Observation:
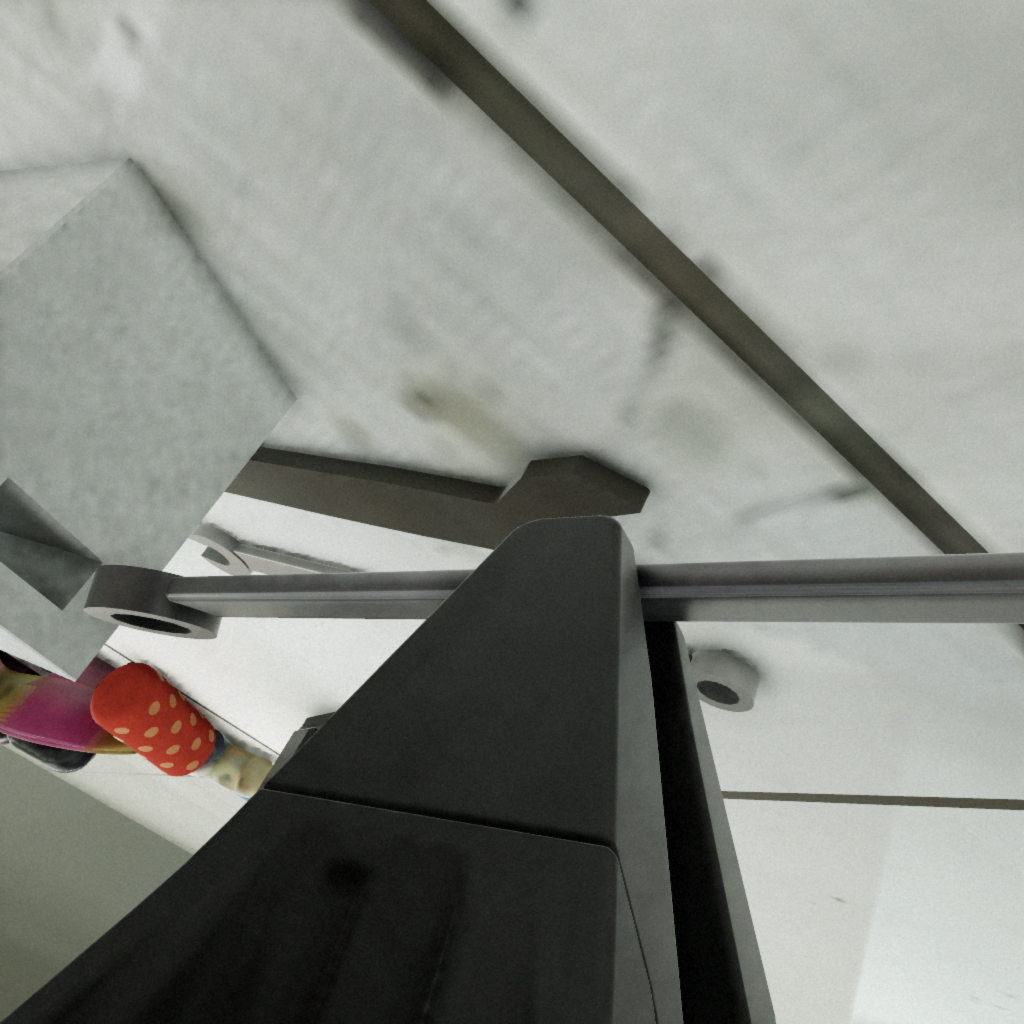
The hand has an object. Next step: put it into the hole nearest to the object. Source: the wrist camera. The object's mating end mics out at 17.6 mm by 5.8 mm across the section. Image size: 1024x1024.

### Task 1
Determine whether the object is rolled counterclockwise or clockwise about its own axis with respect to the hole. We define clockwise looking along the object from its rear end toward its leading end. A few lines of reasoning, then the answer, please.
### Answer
Across its leading end, its midline runs from (113, 623) to (124, 584)
Matched to the hole, that would run from (107, 620) to (129, 587)
So it's rolled about 19° counterclockwise
Final answer: counterclockwise
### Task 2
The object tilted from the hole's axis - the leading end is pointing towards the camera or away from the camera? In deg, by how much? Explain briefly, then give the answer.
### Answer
If it were straight, the object would be seen about 37° from end-on
It's seen about 33° from end-on
Its rear end leans 37 - 33 = 4° towards the camera, so its leading end points away from the camera
Final answer: 4 degrees away
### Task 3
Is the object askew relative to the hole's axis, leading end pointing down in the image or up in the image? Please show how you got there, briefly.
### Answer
Leading end at (119, 603)
50 mm back along its center line: (383, 602)
If it were straight, that would be at (383, 692)
The difference has a component of 84.9 px up in the image
At about 8.85 px/mm, that's 84.9 / 8.85 = 9.6 mm
Its rear end leans asin(9.6 / 50) = 11° that way, so its leading end points down in the image
Final answer: down
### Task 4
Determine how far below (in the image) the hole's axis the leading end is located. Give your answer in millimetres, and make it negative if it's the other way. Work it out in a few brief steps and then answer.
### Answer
Leading end at (119, 603), hole at (36, 546)
Gap along the axis ≈ 22.7 mm
Pushed straight in, it lands at (31, 574)
Its miss has a component of 28.6 px down in the image
Scale that way ≈ 6.49 px/mm
Offset = 28.6 / 6.49 = 4.4 mm
Final answer: 4.4
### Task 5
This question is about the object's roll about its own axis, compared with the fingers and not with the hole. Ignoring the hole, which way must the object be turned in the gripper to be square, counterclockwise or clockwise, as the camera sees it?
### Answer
It must be turned clockwise in the gripper.
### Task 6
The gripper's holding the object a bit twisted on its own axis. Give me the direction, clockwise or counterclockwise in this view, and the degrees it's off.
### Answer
Counterclockwise, 19°
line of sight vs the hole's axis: 32 degrees
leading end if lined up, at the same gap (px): (124, 573)
